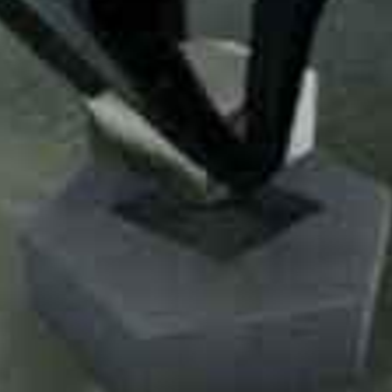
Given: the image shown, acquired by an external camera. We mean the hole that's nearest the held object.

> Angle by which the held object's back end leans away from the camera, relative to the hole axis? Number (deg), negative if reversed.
-3
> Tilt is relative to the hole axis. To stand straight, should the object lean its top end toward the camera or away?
away
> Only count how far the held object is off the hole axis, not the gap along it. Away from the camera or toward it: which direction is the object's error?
Toward the camera.
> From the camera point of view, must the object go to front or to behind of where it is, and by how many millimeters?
To behind, 6.1 mm
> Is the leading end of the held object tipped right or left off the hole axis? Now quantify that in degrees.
right, 1°
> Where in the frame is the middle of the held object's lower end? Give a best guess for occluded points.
x=203, y=152
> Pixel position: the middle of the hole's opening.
x=217, y=207
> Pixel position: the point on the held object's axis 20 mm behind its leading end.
x=201, y=76
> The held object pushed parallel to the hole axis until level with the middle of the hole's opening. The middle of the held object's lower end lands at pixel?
x=203, y=221
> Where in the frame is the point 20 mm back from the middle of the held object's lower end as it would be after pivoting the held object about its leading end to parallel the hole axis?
x=203, y=74
